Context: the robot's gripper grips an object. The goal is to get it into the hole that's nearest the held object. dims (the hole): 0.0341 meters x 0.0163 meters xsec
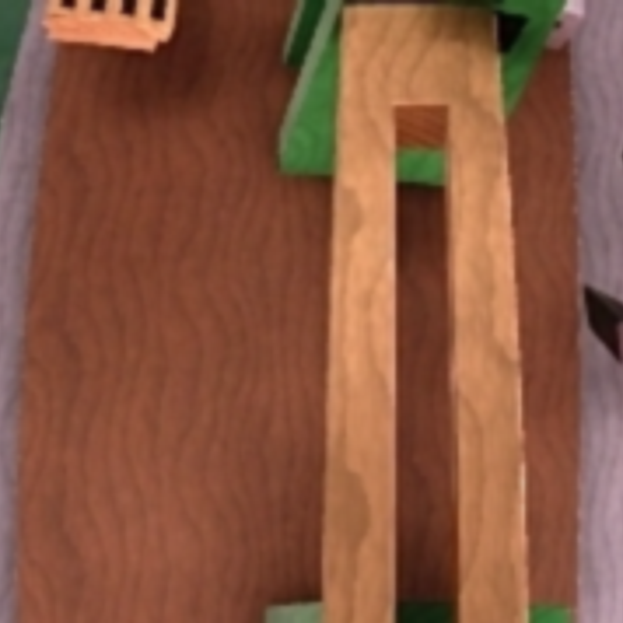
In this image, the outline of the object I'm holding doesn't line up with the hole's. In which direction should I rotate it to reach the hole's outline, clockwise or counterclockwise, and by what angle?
Clockwise, 12°.

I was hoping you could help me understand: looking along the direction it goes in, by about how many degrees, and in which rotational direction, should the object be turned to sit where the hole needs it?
12° clockwise

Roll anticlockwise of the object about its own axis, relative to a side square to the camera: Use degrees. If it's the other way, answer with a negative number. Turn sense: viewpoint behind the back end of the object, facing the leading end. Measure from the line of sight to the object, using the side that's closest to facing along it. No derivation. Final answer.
-1

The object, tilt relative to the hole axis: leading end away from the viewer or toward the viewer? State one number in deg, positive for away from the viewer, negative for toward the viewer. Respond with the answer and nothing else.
+13

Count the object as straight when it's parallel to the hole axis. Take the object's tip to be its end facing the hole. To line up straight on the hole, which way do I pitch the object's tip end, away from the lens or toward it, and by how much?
Toward the lens, 13°

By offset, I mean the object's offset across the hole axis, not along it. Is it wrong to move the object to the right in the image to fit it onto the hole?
No

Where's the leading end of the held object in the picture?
[418, 26]

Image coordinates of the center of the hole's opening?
[445, 24]

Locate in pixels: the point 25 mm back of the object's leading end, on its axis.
[419, 92]

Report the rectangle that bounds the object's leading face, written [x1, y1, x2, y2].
[342, 3, 494, 50]

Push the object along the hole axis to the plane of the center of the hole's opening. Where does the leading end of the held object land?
[418, 19]

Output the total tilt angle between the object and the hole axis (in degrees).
13
